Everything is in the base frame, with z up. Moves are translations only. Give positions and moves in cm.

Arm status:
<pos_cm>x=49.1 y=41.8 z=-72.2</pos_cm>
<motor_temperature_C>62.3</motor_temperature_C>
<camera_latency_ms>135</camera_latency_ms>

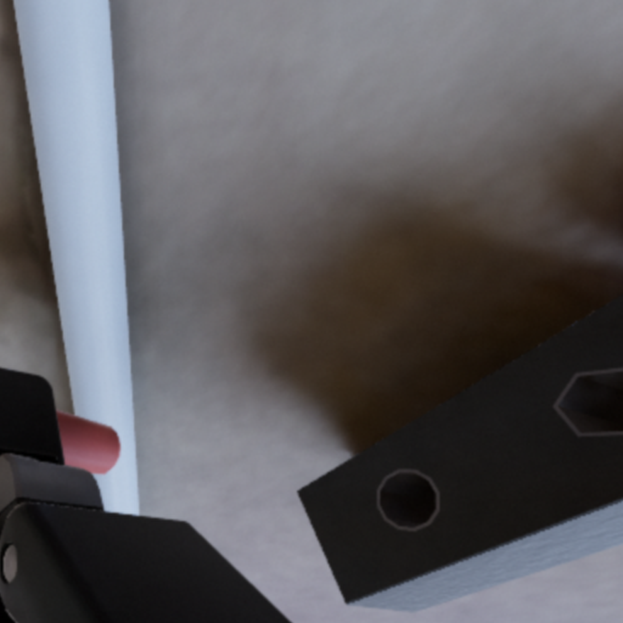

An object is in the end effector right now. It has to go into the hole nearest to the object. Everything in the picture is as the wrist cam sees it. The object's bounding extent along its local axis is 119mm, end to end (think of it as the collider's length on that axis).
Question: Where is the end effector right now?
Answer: x=49.1 y=41.8 z=-72.2

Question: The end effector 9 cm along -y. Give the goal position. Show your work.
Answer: Now at x=49.1 y=41.8 z=-72.2
Move by x=0.0 y=-9.0 z=0.0
x: 49.1 + 0.0 = 49.1
y: 41.8 - 9.0 = 32.8
z: -72.2 + 0.0 = -72.2
So: x=49.1 y=32.8 z=-72.2
